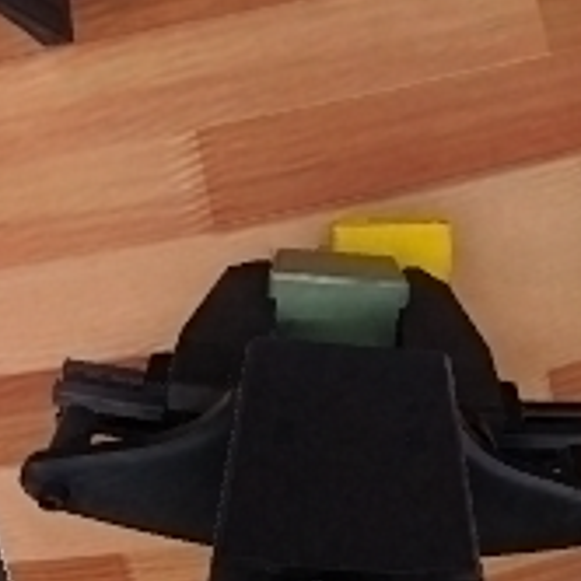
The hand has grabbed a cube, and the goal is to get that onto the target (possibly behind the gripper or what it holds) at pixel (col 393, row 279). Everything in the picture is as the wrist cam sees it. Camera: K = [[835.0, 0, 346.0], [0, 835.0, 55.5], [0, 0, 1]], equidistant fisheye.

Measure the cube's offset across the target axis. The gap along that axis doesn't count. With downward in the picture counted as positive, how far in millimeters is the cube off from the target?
+7 mm

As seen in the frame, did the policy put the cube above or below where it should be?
Below

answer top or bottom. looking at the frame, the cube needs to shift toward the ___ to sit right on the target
top

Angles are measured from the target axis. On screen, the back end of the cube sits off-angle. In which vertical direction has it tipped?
Down

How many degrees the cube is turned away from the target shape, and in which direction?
5° clockwise

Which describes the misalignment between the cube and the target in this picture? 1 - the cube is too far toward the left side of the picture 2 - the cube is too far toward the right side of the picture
1
